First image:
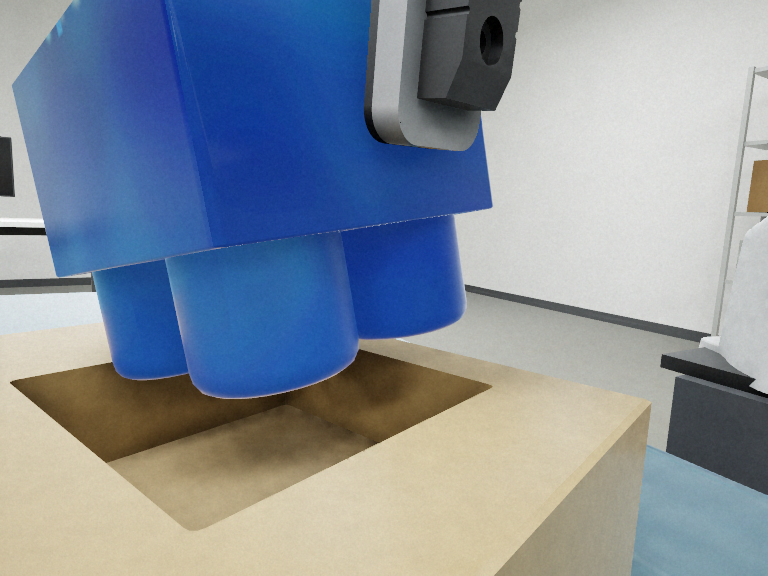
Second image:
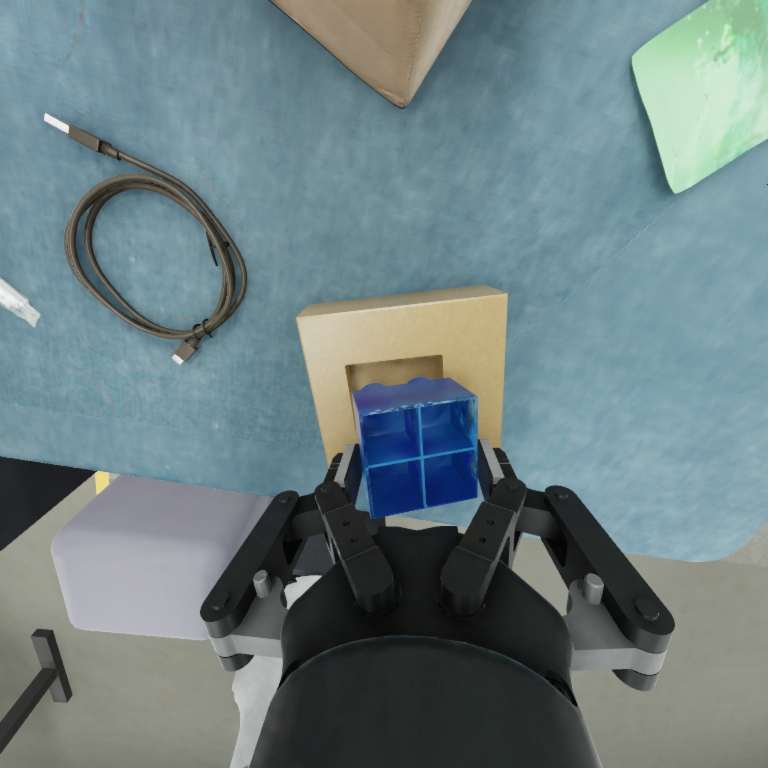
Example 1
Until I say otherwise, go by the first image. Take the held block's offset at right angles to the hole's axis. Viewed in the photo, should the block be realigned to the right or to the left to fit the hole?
Left
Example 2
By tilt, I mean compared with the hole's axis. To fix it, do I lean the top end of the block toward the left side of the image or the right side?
Right side
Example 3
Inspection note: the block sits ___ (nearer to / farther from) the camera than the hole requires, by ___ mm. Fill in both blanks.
Farther from, 4 mm
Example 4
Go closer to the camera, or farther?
Closer.
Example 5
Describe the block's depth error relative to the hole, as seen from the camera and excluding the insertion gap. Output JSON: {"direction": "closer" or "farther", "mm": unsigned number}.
{"direction": "farther", "mm": 4}
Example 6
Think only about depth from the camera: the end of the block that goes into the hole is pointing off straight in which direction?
Toward the camera
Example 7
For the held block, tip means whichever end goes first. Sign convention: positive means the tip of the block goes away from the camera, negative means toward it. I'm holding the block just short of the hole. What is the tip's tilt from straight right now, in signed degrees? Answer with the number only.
-3.8
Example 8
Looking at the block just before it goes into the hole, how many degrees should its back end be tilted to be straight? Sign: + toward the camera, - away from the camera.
+3.8°
